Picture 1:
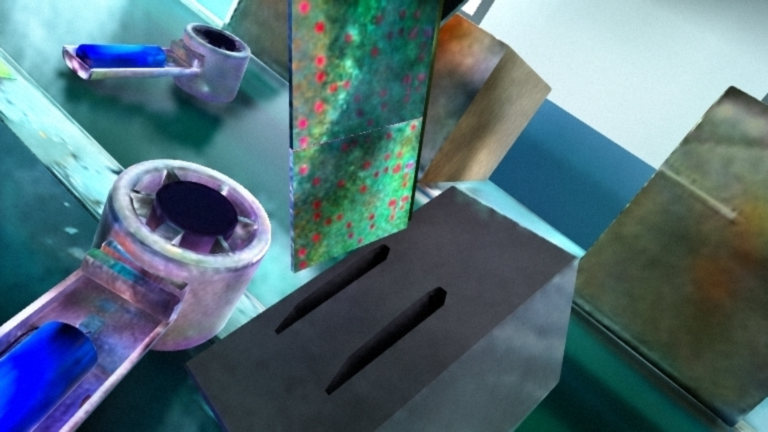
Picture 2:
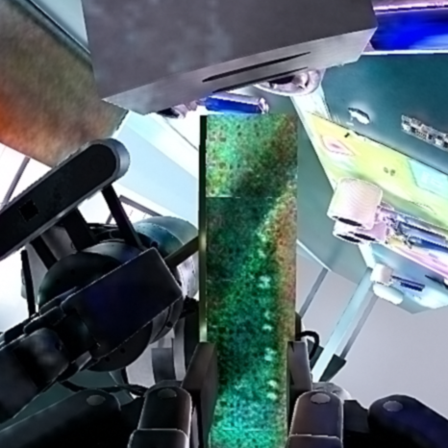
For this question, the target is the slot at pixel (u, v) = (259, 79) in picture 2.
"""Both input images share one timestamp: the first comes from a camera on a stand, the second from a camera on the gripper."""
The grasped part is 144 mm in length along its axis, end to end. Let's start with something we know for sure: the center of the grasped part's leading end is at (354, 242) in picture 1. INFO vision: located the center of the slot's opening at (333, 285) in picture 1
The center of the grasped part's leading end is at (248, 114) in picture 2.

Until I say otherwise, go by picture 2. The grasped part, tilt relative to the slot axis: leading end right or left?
right
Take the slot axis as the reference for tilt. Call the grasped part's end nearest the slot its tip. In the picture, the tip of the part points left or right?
right
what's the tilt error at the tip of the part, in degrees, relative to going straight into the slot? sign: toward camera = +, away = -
-3°
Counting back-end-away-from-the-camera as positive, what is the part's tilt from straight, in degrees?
-3 degrees
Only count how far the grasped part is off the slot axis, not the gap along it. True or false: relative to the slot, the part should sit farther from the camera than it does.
True
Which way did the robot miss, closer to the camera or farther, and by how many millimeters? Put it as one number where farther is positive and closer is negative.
-3 mm
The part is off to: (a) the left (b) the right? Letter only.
a
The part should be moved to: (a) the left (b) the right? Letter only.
b
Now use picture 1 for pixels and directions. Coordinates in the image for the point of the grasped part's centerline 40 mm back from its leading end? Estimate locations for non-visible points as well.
(367, 69)
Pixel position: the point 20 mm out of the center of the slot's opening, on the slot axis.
(315, 224)
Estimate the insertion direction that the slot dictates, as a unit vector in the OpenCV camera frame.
[0.13, 0.74, 0.66]
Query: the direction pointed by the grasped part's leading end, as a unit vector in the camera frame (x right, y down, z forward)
[-0.09, 0.82, 0.57]
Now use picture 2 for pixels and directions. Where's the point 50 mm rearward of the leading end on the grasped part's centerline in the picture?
(246, 260)
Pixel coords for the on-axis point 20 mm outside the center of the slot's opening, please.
(273, 134)
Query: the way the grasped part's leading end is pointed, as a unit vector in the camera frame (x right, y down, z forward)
[0.01, -1.00, -0.05]
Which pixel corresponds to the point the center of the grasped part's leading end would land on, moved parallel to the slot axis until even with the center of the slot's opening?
(240, 83)
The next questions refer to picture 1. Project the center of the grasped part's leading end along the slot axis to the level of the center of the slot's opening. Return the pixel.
(362, 276)
